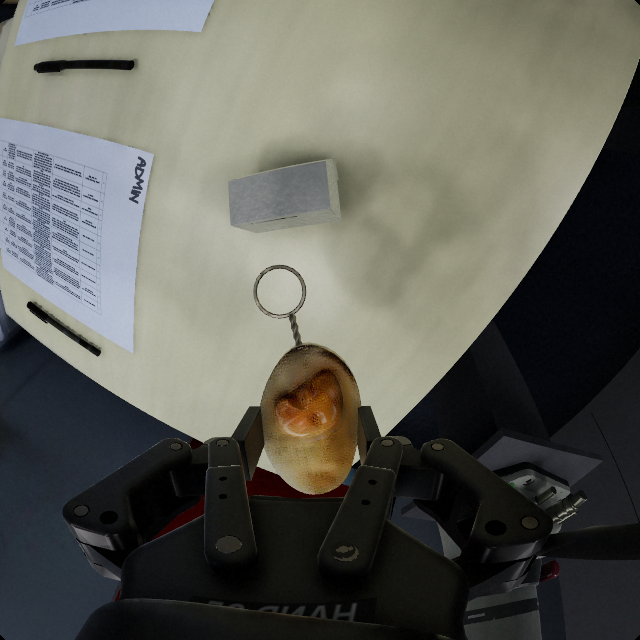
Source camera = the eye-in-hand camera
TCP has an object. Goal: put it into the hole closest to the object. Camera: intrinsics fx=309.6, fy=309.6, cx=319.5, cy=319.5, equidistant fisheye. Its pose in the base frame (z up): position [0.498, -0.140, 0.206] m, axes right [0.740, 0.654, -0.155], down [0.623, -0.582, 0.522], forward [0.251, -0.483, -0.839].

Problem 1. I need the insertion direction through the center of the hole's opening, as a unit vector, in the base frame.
[-0.72, 0.57, -0.40]
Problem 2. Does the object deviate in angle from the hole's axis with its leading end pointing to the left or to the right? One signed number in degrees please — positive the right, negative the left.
1
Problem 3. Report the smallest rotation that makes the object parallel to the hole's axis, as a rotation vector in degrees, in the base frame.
[0, 0, 1]
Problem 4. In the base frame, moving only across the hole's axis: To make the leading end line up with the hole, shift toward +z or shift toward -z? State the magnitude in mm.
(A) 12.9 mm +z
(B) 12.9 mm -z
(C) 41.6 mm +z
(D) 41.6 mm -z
B
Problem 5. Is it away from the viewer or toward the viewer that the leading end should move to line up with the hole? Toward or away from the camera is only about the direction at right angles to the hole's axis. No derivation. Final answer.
away
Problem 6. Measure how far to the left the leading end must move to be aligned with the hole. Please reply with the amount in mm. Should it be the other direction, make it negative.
-0.3
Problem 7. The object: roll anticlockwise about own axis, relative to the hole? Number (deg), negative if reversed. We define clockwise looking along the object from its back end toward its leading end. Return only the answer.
-11
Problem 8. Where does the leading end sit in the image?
[276, 264]
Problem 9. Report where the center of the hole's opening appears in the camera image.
[273, 220]
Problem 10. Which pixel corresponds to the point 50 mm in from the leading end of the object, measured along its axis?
[287, 366]
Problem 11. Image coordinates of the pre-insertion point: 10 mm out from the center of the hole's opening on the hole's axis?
[275, 238]
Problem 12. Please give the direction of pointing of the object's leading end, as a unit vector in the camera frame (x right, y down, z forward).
[-0.08, -0.99, -0.13]
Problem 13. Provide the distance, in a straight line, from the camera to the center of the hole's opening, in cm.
16.7 cm
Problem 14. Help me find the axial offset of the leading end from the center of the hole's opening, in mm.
25.1 mm
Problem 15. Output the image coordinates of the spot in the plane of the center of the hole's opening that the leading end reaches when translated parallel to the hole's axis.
[272, 213]
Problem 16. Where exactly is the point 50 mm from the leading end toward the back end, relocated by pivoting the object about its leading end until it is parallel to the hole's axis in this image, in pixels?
[288, 366]
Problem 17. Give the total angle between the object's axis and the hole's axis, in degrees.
1°
